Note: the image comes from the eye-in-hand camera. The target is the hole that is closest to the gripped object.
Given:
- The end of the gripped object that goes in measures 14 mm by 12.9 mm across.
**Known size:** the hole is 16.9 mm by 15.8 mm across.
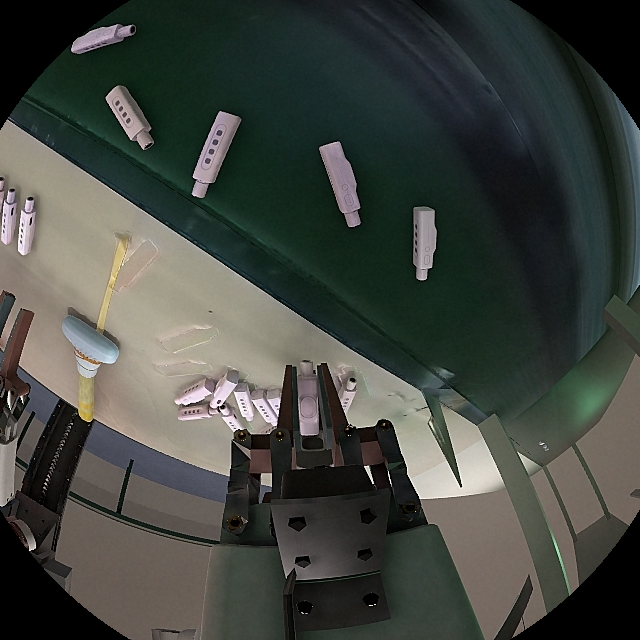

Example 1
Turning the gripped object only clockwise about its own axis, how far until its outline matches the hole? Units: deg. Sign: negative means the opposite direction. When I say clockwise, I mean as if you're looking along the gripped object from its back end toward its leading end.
0.0

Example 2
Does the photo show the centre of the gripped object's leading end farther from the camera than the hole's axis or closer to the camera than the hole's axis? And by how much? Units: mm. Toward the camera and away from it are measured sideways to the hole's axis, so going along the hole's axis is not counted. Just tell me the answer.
Farther, 5.6 mm

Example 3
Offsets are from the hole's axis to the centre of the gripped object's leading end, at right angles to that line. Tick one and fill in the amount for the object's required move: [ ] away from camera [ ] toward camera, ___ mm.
Toward camera, 5.6 mm

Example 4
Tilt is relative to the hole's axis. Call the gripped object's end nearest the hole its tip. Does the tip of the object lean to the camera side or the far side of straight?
It leans to the camera side, by 28.7°.
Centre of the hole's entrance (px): [312, 440]
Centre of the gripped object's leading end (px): [309, 431]
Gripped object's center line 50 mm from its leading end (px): [306, 370]
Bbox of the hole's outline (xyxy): [301, 431, 324, 449]
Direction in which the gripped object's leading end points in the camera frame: [0.03, 0.99, 0.12]
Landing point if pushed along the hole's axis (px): [309, 434]
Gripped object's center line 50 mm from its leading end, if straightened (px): [308, 392]
